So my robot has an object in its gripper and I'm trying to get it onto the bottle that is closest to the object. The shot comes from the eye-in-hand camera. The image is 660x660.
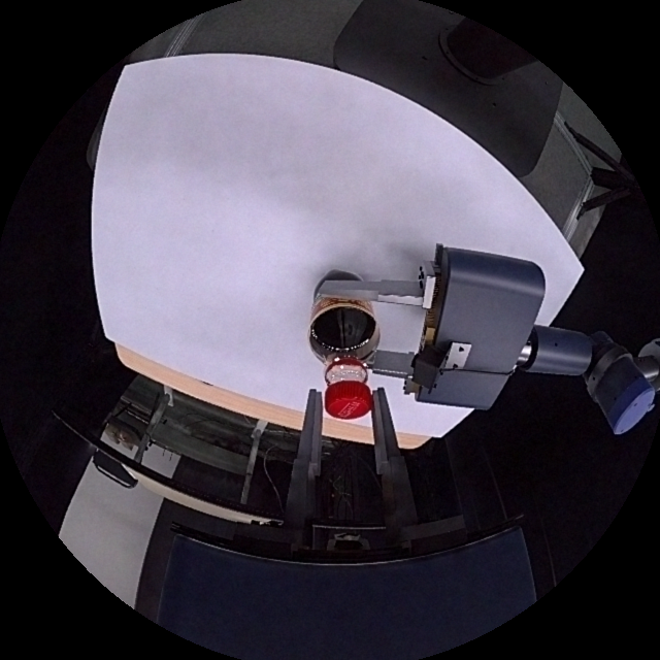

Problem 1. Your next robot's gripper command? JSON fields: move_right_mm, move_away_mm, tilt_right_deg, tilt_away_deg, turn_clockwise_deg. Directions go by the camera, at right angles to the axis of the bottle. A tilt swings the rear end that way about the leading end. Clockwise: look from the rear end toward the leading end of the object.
{"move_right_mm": -0.3, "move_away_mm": 1.9, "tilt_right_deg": 1, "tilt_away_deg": -6, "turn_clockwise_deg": 0}
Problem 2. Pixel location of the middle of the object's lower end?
[347, 393]
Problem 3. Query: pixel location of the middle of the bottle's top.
[347, 391]
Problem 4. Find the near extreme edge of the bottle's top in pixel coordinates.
[346, 378]
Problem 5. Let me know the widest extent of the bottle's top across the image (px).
38
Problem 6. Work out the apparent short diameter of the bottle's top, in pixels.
24
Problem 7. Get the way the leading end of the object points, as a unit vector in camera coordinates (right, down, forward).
[0.02, -0.65, 0.76]
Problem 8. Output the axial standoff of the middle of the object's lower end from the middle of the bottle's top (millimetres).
3.5
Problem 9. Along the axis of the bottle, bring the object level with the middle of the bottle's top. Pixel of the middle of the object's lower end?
[347, 389]
